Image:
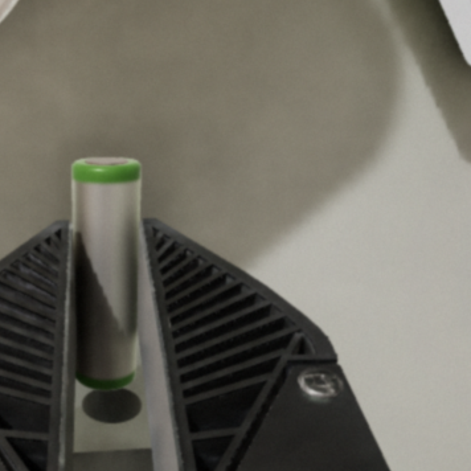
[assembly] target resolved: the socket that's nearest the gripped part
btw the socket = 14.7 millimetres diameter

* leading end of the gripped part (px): (105, 381)
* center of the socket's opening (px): (111, 404)
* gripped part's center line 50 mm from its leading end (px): (106, 161)
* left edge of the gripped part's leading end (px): (76, 381)
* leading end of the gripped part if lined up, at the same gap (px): (111, 370)
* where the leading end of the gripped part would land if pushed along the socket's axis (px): (105, 416)
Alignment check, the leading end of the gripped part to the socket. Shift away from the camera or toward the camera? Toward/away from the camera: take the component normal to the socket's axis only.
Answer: away
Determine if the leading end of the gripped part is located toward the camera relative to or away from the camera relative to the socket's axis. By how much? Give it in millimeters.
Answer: toward, 4.7 mm
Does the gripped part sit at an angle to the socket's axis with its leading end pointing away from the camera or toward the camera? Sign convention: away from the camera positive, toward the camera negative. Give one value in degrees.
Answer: -6
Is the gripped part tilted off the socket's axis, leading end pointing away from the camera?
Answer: no
